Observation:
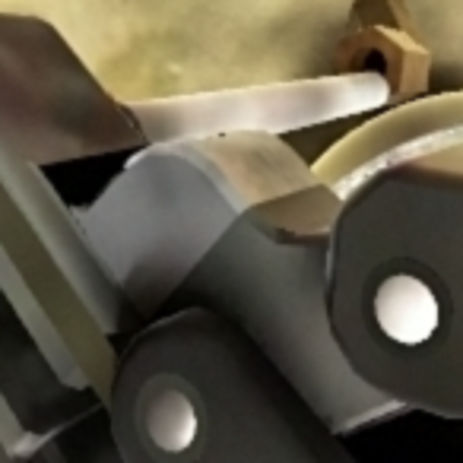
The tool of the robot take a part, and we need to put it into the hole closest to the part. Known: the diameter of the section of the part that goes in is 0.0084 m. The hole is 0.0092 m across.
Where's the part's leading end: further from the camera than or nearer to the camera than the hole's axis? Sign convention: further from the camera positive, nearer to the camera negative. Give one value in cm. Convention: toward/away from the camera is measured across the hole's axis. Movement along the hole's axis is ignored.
-0.14

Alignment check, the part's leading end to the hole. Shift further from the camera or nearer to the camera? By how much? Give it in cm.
Further, 0.14 cm

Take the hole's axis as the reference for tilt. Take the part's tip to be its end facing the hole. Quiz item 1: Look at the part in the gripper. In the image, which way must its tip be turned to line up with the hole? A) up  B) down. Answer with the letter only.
B

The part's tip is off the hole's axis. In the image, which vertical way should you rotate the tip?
Down

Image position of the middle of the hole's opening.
(367,65)

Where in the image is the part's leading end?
(372,89)

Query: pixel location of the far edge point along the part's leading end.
(355,89)

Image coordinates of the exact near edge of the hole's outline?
(386,66)

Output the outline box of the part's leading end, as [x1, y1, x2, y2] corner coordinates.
[355, 71, 389, 107]

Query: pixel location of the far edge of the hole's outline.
(349,65)

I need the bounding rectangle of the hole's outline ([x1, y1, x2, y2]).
[349, 46, 386, 85]

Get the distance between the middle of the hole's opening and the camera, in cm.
21.3 cm

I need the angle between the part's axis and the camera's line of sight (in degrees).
16.7 degrees

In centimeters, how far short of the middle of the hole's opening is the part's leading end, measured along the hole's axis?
Can't tell exactly at this size: about 0.00 to 0.70 cm. A closer look would help.

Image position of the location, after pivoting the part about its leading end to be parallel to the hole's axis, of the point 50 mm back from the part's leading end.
(292,90)

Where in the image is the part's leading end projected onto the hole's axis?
(366,65)

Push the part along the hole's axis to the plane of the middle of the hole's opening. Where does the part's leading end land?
(373,89)
